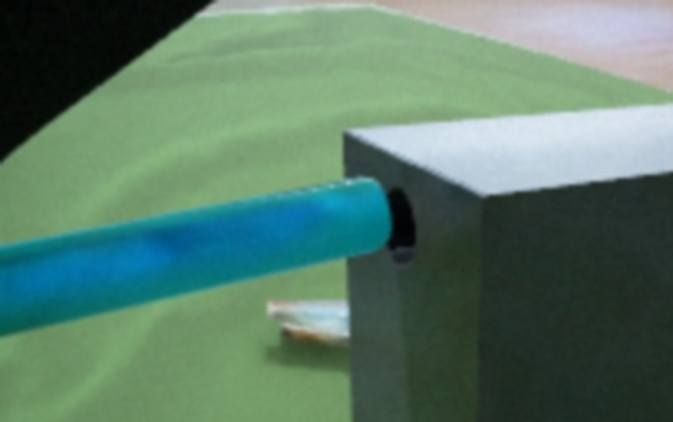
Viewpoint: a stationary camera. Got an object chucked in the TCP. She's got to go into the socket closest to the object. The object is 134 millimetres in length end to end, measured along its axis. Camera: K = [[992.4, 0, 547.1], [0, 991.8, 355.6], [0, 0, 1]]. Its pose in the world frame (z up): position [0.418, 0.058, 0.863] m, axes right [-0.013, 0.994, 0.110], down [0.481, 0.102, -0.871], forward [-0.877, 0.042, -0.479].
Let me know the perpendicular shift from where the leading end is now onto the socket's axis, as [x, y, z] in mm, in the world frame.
[-0.6, -0.4, -2.5]
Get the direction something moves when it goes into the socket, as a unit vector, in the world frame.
[-0.58, 0.81, 0.00]
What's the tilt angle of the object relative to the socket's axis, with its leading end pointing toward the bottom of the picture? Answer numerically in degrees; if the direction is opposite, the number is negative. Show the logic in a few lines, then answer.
Leading end at (379, 211)
30 mm back along its center line: (70, 277)
If it were straight, that would be at (66, 252)
The difference has a component of 25.3 px toward the bottom of the picture
At about 11.54 px/mm, that's 25.3 / 11.54 = 2.2 mm
Its back end leans asin(2.2 / 30) = 4° that way, so its leading end points toward the top of the picture
Final answer: -4
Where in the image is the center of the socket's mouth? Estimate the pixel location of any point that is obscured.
(399, 228)
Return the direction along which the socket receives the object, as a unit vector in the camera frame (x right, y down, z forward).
[0.81, -0.20, 0.55]
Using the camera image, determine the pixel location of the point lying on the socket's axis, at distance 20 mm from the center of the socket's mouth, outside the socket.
(212, 254)
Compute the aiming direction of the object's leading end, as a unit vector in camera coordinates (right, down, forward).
[0.83, -0.27, 0.48]
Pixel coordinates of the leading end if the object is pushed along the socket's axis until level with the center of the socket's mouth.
(403, 208)
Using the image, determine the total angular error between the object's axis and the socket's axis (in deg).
5°
